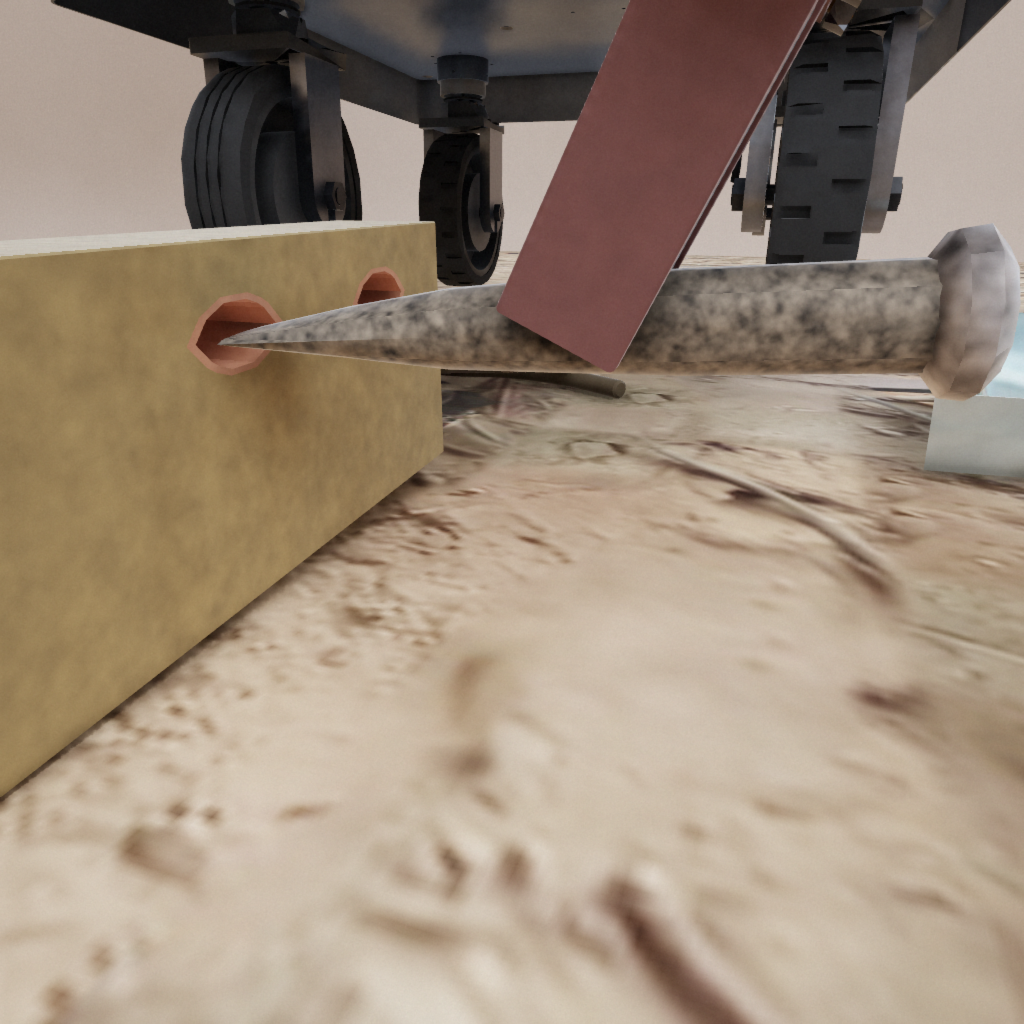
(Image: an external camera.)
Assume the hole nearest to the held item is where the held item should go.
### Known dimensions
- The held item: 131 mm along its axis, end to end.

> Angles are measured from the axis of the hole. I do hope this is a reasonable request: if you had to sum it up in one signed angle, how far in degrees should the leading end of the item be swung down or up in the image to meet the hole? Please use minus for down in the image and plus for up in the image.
+4°
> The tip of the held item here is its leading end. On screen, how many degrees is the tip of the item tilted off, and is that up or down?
4°, down
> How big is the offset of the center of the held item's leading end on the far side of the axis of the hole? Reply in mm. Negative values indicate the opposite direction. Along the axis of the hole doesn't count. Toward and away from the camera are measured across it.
0
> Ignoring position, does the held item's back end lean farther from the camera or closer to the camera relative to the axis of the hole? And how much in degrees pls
3° farther
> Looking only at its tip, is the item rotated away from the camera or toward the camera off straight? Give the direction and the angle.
Toward the camera, 3°
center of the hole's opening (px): (239, 333)
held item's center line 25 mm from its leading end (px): (368, 330)
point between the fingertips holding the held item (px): (581, 313)
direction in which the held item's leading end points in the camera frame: [-0.97, -0.03, 0.25]
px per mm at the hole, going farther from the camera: 3.2
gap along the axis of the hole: 3 mm
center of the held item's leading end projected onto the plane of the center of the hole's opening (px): (238, 333)
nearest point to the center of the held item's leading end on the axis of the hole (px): (252, 334)
